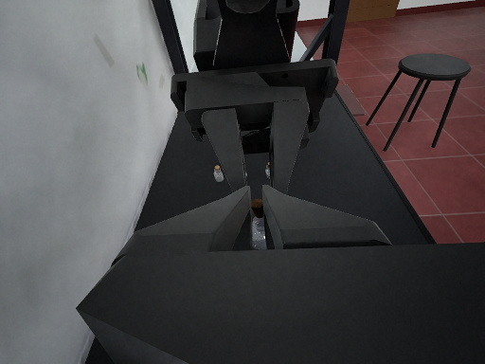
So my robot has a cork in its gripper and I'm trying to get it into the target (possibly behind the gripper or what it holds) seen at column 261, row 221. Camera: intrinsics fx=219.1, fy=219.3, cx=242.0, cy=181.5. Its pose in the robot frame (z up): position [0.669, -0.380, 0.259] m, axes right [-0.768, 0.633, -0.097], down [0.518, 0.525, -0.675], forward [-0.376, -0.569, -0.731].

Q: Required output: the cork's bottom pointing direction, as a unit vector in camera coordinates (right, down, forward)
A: [0.28, 0.76, 0.58]
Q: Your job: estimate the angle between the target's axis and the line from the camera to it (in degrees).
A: 32°
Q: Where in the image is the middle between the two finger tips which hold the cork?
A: (256, 196)
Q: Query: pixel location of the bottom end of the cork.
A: (260, 215)
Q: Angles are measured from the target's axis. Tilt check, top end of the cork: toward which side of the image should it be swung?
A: Right
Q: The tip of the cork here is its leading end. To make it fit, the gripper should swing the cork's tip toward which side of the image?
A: Left
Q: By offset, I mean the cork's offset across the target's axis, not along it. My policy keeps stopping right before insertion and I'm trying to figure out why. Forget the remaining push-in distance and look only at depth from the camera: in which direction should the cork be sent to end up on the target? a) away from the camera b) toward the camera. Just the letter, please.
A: b
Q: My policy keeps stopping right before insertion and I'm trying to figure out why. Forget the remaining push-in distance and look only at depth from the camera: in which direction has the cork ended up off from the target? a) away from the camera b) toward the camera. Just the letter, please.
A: a
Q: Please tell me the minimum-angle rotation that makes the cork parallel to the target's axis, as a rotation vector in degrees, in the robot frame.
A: [-14, -2, 0]
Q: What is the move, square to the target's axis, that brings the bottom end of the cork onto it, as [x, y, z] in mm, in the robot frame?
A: [1.5, 2.6, 0.0]
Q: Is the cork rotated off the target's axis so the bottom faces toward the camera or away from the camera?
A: Toward
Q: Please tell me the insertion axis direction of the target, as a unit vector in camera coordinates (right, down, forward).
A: [0.10, 0.68, 0.73]
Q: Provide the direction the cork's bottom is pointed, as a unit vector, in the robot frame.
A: [-0.04, 0.25, -0.97]
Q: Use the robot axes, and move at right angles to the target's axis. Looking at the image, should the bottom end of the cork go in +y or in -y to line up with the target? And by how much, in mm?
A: +y, 3 mm
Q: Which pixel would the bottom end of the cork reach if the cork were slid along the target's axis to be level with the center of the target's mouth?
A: (260, 216)
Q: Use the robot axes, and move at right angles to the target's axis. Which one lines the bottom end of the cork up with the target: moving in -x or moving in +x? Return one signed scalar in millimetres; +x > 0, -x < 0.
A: 2
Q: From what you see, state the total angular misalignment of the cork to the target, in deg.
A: 14°
